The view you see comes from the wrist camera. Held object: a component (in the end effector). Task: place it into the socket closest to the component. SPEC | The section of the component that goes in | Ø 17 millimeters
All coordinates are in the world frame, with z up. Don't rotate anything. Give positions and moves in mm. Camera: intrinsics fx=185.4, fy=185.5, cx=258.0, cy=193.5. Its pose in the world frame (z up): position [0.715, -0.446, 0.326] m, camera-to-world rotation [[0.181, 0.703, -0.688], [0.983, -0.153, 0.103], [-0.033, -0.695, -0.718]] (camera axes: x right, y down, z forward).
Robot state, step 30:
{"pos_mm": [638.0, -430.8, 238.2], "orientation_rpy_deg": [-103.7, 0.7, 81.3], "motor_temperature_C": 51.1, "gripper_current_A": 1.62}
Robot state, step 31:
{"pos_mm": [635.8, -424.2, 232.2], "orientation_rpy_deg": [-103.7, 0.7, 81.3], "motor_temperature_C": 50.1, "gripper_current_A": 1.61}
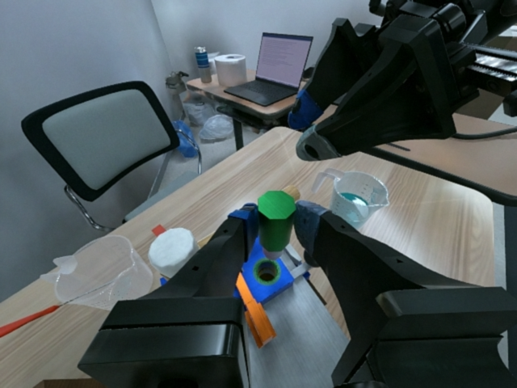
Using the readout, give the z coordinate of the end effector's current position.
232.2 mm

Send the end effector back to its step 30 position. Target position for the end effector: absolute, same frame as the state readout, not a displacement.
[638.0, -430.8, 238.2]

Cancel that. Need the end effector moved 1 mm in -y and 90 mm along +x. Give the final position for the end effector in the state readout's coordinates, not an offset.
[725.8, -425.2, 232.2]

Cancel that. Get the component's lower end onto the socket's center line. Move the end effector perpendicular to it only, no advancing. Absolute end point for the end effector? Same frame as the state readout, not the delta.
[637.2, -429.5, 232.2]

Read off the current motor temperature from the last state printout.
50.1 C
